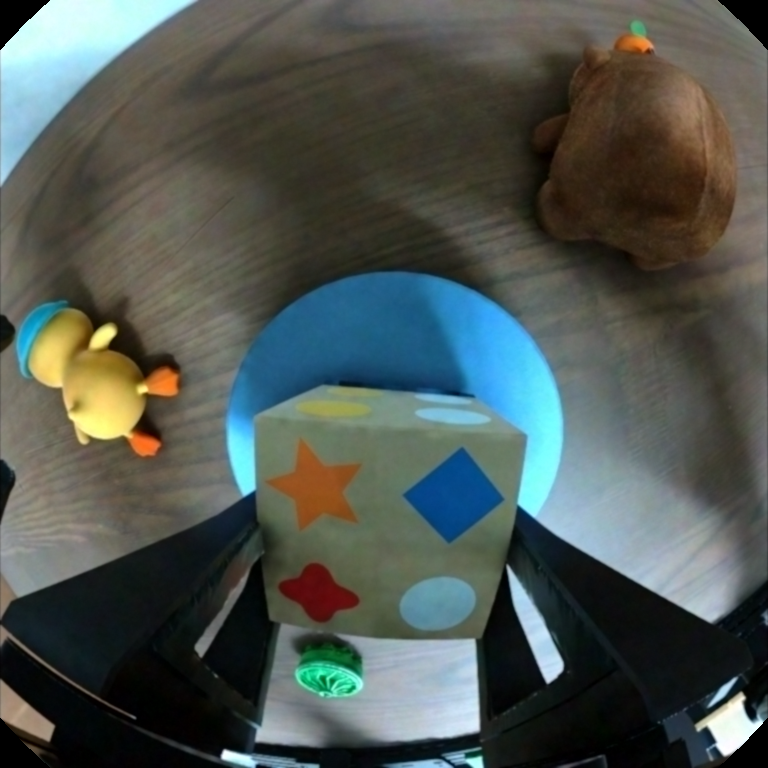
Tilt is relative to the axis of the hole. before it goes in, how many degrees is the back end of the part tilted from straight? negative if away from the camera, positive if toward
+6°

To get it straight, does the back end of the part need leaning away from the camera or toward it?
Away from the camera
